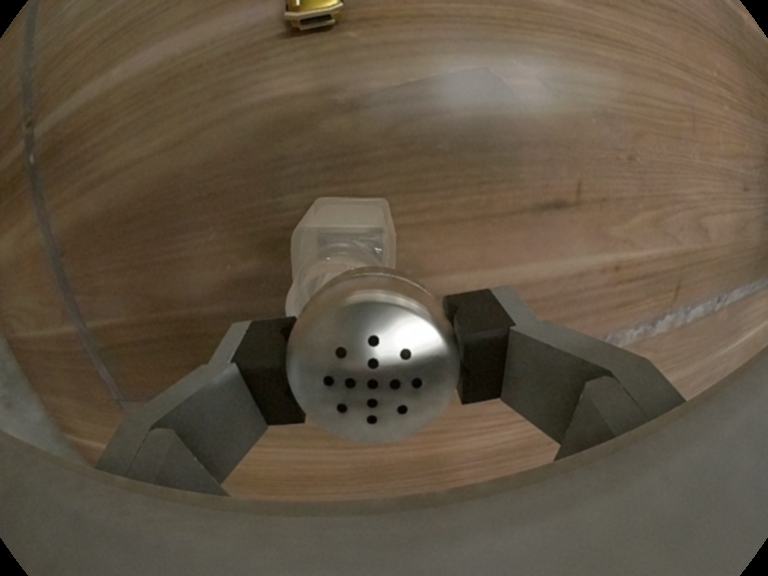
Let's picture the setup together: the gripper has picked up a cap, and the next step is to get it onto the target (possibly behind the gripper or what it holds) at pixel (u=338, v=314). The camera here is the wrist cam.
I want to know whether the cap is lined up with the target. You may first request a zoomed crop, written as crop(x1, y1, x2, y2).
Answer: crop(180, 140, 530, 490)
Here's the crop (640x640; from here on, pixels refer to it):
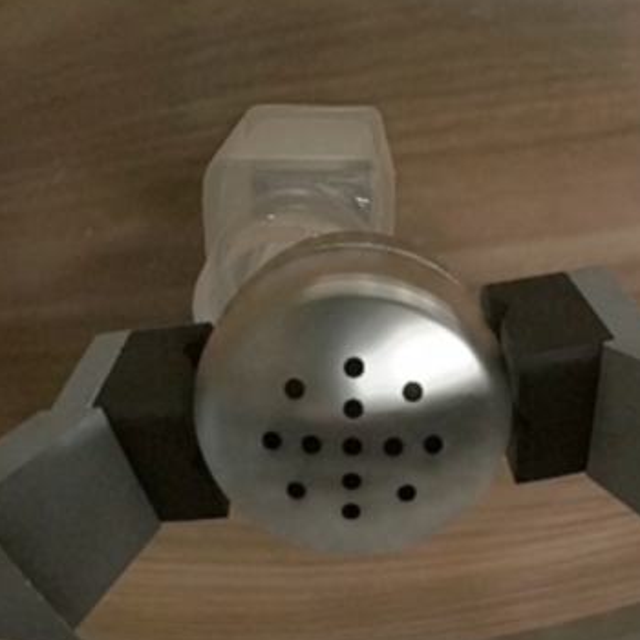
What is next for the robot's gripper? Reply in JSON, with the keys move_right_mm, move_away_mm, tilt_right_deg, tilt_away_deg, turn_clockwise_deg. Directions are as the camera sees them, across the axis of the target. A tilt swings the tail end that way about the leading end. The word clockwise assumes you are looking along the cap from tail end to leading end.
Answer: {"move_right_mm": -9.2, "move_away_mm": 4.1, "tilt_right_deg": 3, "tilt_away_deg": 15, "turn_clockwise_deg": 0}
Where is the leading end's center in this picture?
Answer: [354, 364]
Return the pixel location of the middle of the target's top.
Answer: [289, 318]
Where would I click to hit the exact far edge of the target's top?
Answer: [287, 398]
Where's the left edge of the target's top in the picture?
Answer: [191, 312]
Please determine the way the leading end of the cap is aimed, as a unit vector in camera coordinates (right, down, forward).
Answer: [-0.02, -0.16, 0.99]
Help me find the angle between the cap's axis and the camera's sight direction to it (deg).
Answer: 18°
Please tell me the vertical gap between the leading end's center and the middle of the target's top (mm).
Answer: 18.1 mm
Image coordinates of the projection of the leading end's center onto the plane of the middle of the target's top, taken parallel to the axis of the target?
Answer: [350, 298]
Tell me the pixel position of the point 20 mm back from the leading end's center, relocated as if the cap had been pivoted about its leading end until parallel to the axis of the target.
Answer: [360, 480]
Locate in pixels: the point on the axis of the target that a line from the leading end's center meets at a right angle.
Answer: [279, 387]
